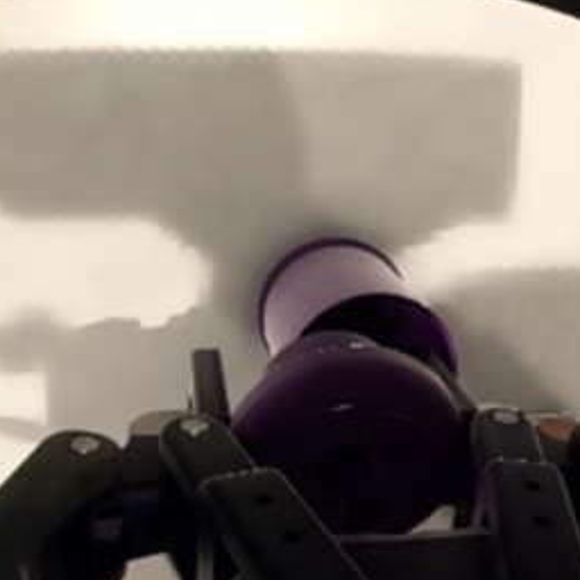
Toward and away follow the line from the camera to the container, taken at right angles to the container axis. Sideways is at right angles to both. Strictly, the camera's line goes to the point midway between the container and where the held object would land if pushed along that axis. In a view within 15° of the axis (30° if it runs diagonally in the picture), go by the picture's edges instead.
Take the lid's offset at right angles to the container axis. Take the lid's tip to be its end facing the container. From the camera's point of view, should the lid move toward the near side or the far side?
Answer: Toward the far side.

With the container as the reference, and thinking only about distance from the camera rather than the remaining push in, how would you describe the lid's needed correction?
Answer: Further from the camera

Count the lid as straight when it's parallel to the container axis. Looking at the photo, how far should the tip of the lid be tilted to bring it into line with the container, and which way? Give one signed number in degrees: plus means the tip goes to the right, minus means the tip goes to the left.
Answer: -6°

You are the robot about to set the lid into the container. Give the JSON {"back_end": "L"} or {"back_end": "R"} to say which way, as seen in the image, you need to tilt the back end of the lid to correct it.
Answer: {"back_end": "R"}

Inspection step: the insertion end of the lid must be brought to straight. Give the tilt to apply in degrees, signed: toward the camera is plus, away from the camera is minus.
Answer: -11°

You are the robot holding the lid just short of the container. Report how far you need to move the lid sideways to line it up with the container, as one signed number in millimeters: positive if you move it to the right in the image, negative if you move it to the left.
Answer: +10.0 mm

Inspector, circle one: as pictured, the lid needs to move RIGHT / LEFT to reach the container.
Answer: Right
